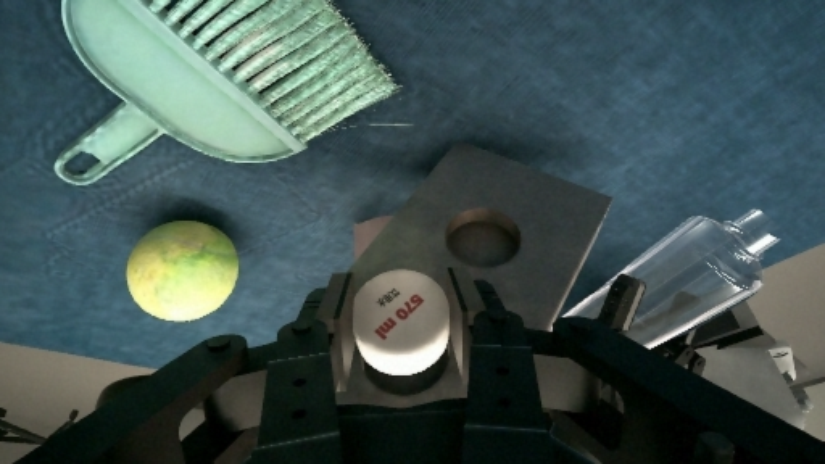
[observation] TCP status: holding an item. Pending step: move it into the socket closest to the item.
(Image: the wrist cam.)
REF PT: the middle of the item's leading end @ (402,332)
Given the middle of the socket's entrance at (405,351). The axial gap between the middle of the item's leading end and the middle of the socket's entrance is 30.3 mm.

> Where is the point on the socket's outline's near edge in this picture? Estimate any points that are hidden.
(412,395)
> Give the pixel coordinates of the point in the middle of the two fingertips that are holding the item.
(401,303)
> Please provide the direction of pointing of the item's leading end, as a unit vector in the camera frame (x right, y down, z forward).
[0.05, 0.61, 0.79]
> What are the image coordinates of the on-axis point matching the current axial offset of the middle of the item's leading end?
(399,317)
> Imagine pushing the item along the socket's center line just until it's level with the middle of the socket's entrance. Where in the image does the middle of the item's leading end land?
(408,365)
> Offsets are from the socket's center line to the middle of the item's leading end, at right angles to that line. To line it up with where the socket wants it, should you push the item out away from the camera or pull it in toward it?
Push out
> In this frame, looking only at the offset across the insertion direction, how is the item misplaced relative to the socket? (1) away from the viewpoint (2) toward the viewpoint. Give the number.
2
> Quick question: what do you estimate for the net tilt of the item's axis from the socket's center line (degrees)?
0
